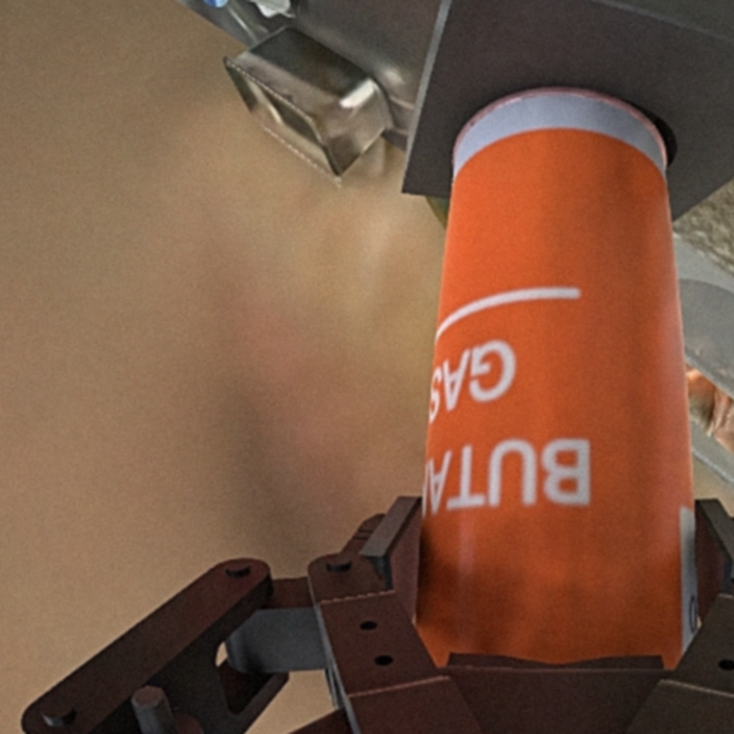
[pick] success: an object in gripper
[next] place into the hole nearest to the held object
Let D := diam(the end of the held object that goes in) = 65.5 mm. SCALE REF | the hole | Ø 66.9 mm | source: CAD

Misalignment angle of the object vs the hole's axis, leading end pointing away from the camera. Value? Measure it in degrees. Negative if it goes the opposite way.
14
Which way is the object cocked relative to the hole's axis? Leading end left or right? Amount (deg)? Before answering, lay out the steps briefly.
Leading end at (559, 163)
50 mm back along its center line: (559, 303)
If it were straight, that would be at (554, 319)
The difference has a component of 4.8 px right
At about 3.62 px/mm, that's 4.8 / 3.62 = 1.3 mm
Its tail end leans asin(1.3 / 50) = 1° that way, so its leading end points left
Answer: left, 1°
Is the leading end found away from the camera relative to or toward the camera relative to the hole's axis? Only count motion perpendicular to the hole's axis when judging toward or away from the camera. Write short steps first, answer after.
Leading end at (559, 163), hole at (572, 150)
Gap along the axis ≈ 7.6 mm
Pushed straight in, it lands at (560, 142)
Its miss has a component of 7.7 px toward the camera
Scale that way ≈ 1.53 px/mm
Offset = 7.7 / 1.53 = 5.0 mm
Answer: toward
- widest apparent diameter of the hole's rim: 209 px
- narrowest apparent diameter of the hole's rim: 102 px
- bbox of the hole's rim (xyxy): [468, 91, 677, 194]
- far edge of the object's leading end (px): (559, 224)
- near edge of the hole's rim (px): (574, 91)
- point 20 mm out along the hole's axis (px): (571, 206)
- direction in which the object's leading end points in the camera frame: [0.02, -0.91, 0.41]
